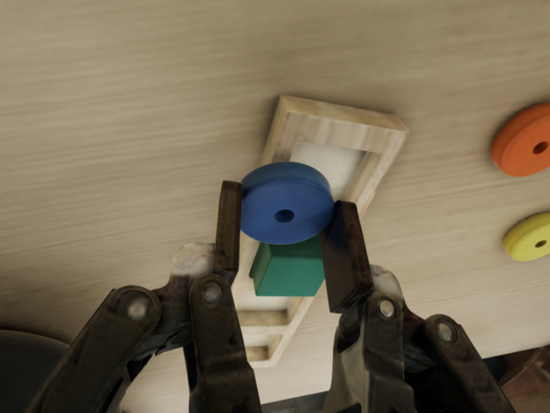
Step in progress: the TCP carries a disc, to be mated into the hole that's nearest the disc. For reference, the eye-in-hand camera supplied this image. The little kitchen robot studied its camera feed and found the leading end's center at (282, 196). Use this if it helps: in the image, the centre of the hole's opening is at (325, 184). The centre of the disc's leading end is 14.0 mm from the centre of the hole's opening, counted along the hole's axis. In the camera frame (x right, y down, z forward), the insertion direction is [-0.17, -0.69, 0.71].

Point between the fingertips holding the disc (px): (283, 202)
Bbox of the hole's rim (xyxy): [270, 140, 384, 218]
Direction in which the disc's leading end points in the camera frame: [-0.06, -0.74, 0.67]
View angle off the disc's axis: 47 degrees
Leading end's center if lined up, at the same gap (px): (334, 205)
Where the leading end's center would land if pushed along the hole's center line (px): (276, 173)
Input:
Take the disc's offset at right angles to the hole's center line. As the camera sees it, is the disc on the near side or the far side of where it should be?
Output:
the near side
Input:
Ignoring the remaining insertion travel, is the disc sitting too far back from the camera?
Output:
No.
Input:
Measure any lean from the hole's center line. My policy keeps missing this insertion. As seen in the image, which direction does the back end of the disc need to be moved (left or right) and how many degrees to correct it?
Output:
Right, 7 degrees
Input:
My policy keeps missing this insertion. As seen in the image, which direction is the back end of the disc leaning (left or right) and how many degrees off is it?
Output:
Left, 7 degrees
